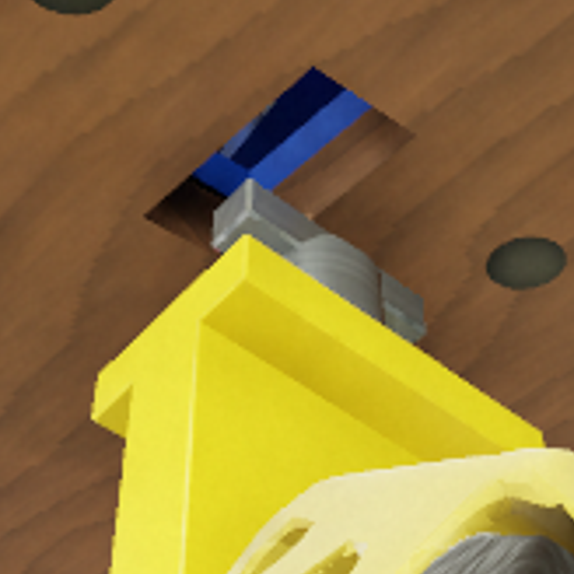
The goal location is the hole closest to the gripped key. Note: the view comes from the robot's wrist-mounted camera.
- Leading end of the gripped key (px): (321, 256)
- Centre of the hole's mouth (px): (276, 176)
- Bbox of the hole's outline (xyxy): [144, 67, 414, 269]
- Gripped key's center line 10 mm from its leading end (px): (324, 351)
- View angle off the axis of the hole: 46 degrees
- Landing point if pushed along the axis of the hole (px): (319, 215)
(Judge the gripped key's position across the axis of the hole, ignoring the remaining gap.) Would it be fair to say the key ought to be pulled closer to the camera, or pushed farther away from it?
pulled
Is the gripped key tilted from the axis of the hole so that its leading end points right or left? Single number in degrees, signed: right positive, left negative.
1
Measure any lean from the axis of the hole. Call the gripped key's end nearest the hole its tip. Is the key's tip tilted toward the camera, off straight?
No.
